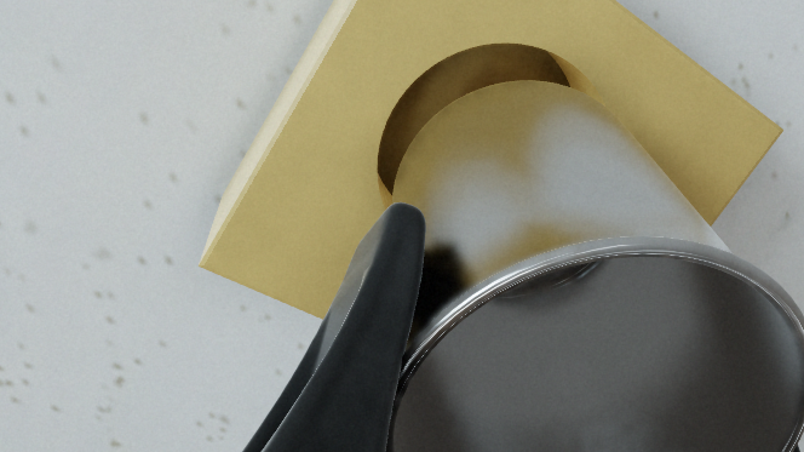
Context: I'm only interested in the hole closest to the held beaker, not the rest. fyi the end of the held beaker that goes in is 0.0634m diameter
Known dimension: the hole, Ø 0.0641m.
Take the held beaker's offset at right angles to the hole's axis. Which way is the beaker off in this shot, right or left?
It's off to the right.
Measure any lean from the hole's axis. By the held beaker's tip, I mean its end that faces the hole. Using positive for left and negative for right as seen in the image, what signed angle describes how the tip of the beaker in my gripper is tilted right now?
-5°
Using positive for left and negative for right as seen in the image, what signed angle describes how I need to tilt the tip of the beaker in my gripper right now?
5°
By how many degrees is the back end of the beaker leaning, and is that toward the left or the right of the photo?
5°, toward the left.
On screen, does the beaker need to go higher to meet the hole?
Yes
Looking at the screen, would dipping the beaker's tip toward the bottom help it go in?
Yes
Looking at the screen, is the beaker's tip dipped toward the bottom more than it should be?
No
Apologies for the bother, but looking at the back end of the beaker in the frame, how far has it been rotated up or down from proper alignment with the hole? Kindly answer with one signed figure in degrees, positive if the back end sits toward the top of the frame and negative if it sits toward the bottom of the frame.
-6°
